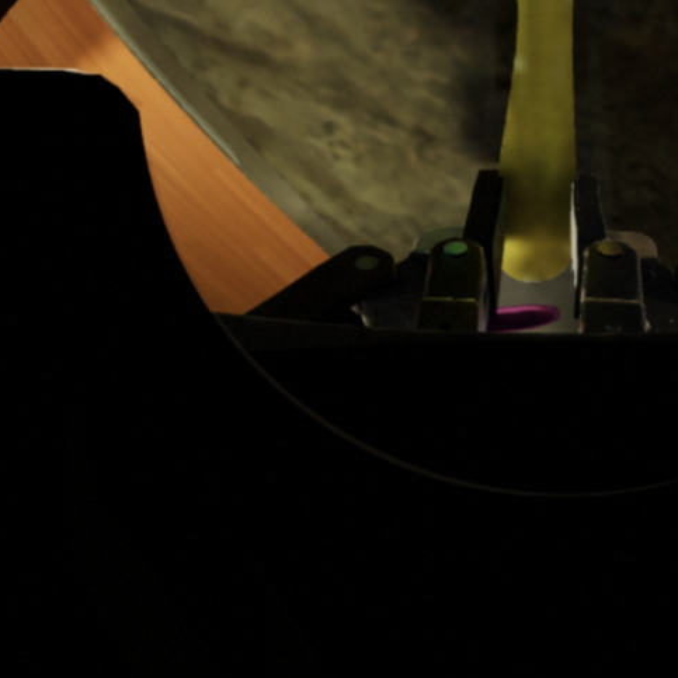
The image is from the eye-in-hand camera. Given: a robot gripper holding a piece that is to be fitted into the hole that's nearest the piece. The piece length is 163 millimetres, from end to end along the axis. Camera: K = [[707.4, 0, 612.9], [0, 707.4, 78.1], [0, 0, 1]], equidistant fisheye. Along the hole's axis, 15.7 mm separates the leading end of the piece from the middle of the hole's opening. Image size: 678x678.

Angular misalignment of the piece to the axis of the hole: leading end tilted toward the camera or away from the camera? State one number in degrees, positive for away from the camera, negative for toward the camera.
-4

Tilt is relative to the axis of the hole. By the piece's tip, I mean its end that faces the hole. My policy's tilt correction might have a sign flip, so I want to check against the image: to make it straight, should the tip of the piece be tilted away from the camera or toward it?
The tip should be tilted away from the camera.

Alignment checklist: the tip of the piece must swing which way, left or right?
right

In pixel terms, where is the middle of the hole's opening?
(509, 318)

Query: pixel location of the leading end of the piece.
(535, 280)

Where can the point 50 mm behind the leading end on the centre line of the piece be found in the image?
(532, 142)

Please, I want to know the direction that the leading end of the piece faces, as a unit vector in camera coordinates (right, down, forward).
[-0.05, 0.87, 0.49]

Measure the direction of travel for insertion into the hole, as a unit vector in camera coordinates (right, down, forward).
[0.04, 0.82, 0.57]

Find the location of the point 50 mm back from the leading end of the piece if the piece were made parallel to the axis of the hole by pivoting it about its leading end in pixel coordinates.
(511, 153)
